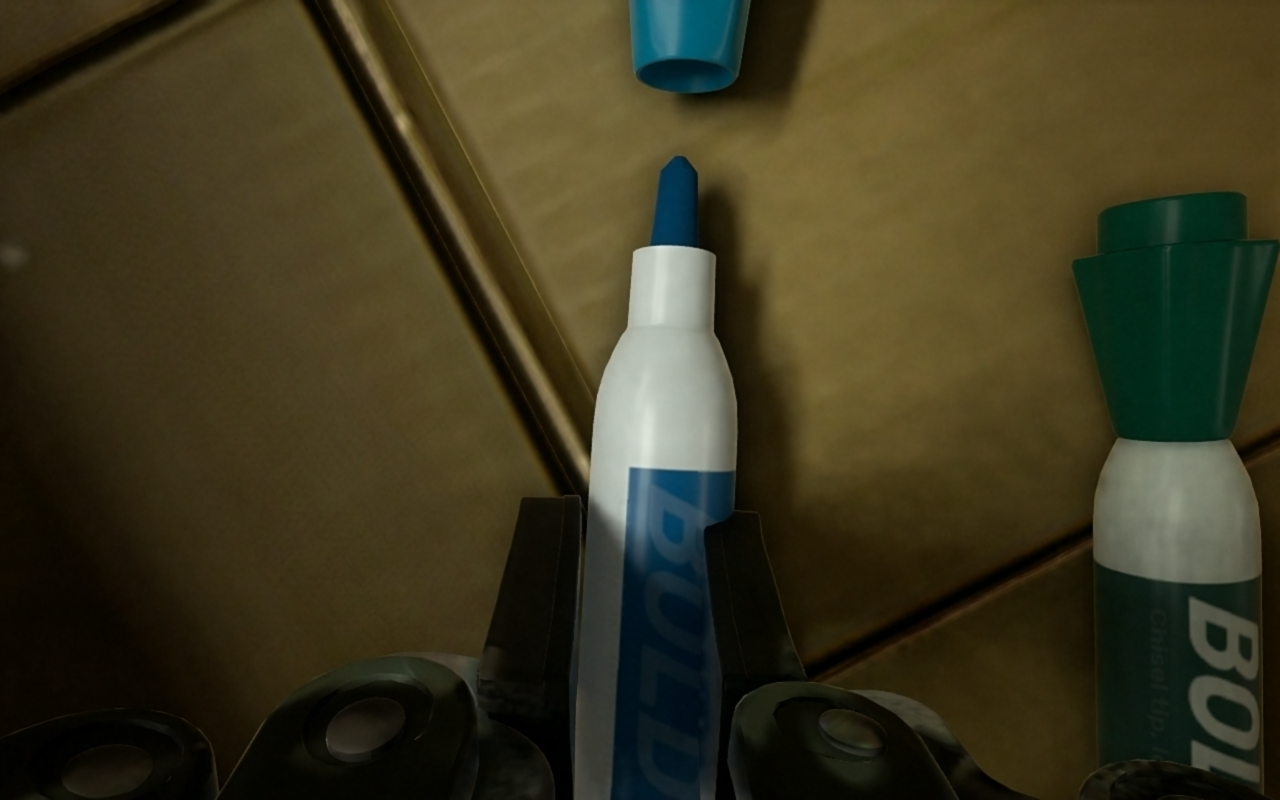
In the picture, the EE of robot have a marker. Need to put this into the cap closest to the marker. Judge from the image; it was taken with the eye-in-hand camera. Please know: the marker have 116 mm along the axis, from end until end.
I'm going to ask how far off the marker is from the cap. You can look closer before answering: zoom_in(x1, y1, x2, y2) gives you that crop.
zoom_in(430, 0, 950, 520)
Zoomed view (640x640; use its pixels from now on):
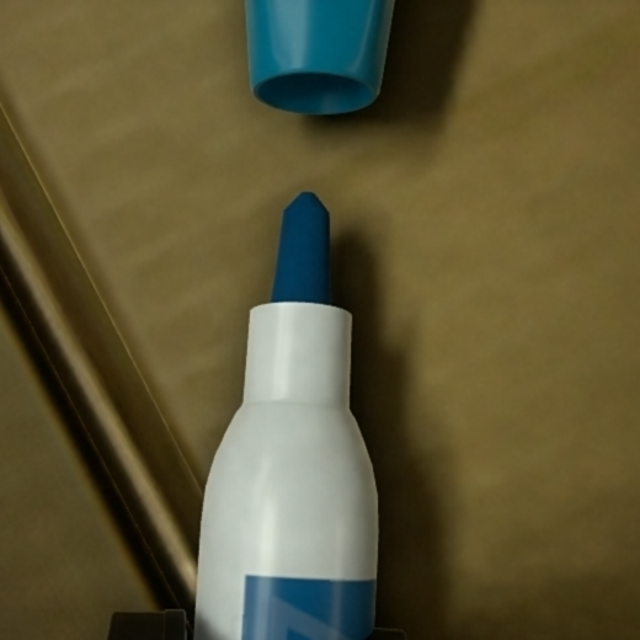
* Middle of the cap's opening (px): (314, 94)
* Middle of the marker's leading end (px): (307, 194)
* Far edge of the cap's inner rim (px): (313, 113)
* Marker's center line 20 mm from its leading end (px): (296, 395)
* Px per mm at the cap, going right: 10.4
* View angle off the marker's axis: 71°
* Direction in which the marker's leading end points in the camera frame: [0.05, -1.00, 0.03]
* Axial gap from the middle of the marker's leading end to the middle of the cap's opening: 8.9 mm
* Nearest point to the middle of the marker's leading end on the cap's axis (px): (310, 188)
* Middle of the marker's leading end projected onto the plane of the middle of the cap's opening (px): (311, 102)
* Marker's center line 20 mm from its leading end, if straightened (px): (297, 396)
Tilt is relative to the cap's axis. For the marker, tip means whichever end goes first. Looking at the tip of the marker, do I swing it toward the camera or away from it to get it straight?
Toward
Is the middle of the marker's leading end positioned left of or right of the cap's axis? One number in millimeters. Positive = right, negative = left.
-0.2
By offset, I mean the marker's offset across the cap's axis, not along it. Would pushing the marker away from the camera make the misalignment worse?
Yes
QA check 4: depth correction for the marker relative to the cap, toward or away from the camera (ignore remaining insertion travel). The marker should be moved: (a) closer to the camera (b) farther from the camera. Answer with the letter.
a
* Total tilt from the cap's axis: 6°
